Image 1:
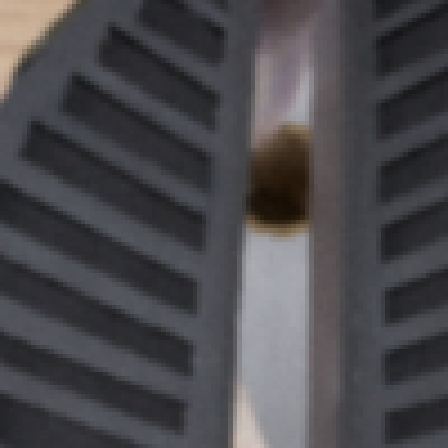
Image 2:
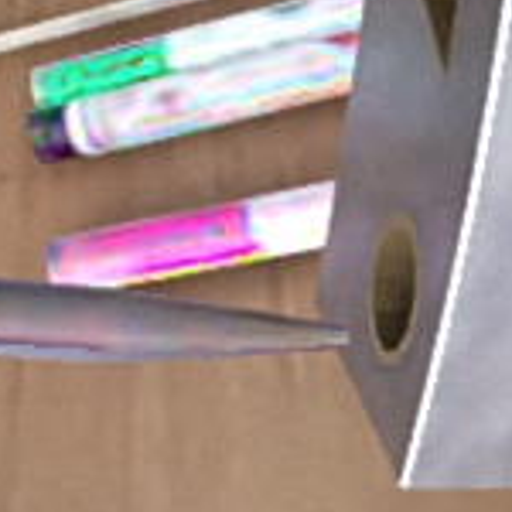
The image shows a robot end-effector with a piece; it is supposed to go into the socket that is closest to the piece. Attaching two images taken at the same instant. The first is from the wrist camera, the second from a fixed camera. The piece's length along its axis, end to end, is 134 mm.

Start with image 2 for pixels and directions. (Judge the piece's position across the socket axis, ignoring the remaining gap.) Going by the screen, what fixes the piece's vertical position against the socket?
Bring it higher
